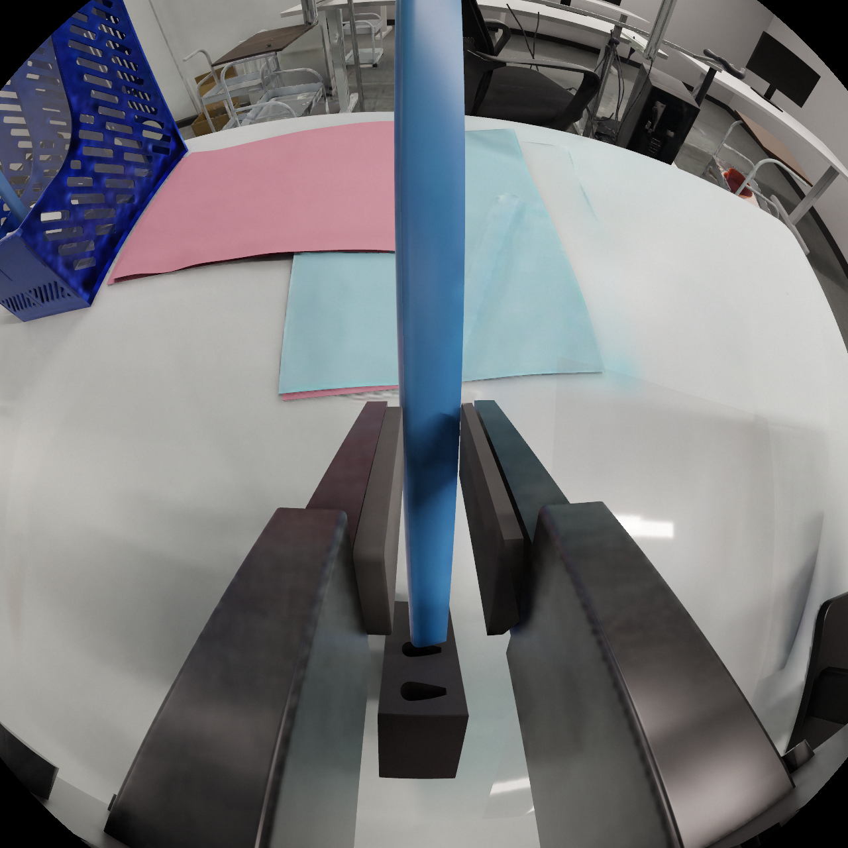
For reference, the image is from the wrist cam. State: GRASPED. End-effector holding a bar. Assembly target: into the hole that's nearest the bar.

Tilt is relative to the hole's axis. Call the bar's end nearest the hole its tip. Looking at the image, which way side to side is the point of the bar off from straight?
Right

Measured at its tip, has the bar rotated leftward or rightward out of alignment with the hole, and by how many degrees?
Rightward, 2°

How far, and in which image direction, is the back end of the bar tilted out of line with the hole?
2° to the left

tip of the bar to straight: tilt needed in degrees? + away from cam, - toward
-22°

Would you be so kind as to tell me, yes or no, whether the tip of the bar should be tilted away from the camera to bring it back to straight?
No

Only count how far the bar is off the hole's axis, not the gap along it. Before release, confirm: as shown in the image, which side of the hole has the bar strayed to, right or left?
Right

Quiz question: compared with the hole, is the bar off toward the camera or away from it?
Toward it
